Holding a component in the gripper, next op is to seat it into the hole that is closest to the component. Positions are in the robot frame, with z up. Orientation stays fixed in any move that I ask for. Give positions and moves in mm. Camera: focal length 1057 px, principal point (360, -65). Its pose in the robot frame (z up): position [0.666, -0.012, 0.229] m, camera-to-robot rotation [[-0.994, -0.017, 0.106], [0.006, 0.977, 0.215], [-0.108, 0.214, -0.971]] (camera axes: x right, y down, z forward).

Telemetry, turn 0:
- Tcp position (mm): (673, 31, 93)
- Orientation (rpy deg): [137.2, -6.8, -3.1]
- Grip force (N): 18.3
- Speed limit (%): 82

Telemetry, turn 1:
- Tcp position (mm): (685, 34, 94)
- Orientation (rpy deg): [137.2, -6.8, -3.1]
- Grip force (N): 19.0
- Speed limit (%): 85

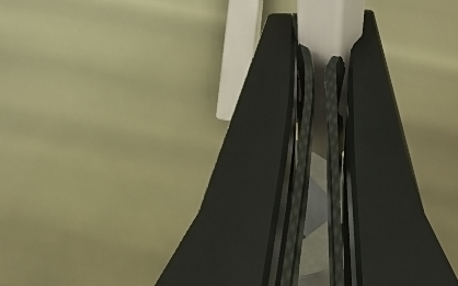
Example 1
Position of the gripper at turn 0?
(673, 31, 93)
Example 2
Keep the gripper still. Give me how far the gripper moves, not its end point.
(0, 0, 0)
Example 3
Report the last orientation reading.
[137.2, -6.8, -3.1]
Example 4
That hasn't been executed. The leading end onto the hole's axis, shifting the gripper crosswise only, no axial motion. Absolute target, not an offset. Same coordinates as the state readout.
(690, 30, 90)
